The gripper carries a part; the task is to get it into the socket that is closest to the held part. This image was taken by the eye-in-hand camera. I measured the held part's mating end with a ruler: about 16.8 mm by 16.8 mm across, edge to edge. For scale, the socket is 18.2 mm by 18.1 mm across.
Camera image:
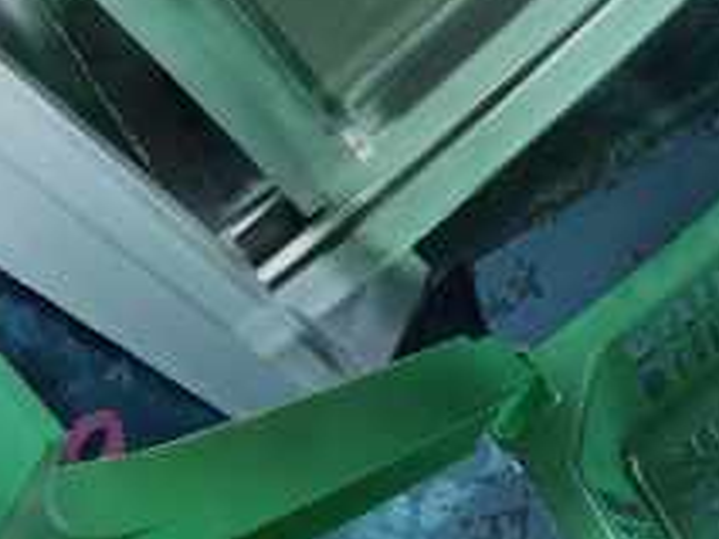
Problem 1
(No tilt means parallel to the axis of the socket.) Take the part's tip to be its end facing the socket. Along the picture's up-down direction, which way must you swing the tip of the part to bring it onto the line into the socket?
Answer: Downward

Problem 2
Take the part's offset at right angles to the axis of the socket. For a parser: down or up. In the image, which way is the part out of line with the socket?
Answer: down

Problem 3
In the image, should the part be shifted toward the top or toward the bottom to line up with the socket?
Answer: Toward the top

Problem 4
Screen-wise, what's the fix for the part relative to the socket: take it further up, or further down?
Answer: Take it further up on the screen.

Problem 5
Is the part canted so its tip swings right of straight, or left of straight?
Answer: Right

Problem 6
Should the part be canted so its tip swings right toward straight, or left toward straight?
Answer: Left

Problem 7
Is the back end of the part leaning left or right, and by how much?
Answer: Left, 19°

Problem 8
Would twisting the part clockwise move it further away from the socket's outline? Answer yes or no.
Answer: No
